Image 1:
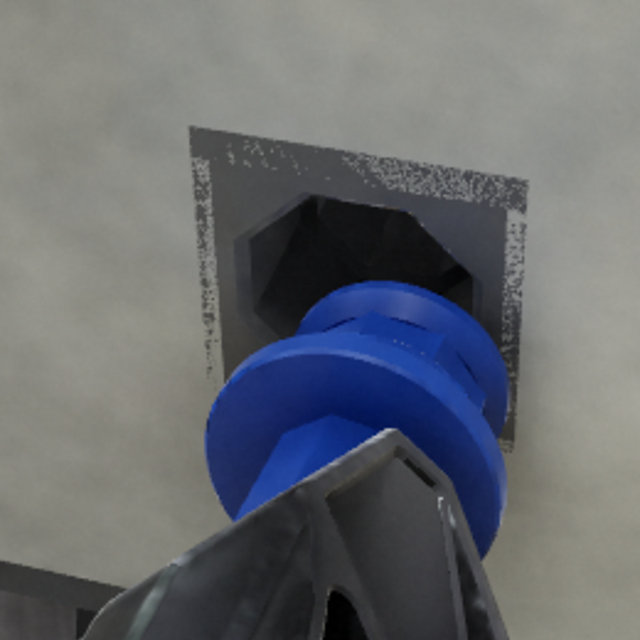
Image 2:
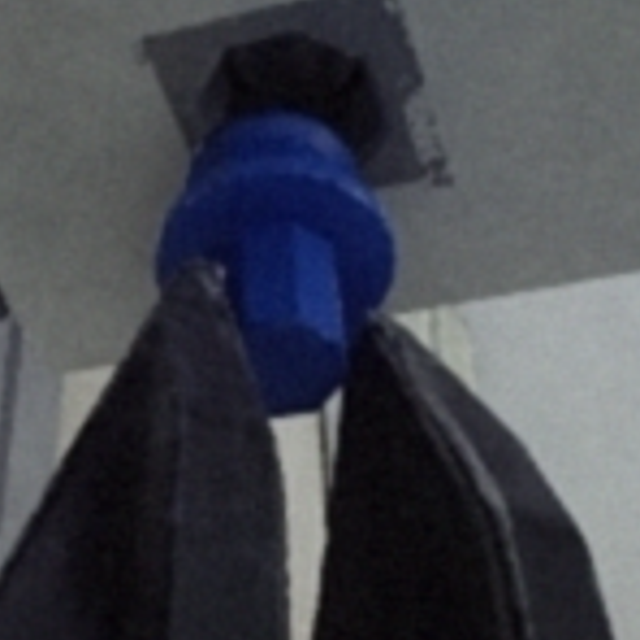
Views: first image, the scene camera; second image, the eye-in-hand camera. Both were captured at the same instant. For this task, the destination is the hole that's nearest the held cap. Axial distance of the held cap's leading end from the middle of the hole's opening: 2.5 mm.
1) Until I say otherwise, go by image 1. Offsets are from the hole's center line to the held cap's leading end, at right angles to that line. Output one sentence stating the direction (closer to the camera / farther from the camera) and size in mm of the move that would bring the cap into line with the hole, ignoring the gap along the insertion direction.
Move it 1.7 mm closer to the camera.
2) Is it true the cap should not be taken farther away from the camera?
Yes
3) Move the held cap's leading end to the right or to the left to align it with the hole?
Left
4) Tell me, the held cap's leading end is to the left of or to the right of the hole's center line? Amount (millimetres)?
5.6 mm right
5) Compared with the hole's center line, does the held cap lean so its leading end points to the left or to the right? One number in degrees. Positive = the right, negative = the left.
3
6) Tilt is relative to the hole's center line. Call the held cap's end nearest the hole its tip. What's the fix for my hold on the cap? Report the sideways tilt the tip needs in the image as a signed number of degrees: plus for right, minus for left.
-3°
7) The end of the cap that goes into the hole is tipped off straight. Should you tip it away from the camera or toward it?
toward
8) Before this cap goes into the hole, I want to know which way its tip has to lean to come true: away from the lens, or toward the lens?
Toward the lens
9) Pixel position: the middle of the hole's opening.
(357, 302)
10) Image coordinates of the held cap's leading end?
(407, 363)
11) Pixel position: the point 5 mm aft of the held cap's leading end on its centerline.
(389, 399)
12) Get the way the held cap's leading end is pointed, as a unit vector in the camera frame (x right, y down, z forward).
[0.30, -0.47, 0.83]
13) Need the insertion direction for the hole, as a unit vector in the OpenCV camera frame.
[0.28, -0.56, 0.78]
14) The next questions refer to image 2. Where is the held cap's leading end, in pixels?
(270, 171)
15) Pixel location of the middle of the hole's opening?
(287, 114)
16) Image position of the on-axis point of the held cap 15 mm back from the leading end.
(275, 266)
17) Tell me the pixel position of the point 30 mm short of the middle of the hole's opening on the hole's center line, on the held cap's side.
(270, 334)
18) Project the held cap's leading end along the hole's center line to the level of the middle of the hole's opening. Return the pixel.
(271, 156)
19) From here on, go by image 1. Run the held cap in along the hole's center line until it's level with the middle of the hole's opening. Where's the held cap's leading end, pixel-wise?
(415, 343)
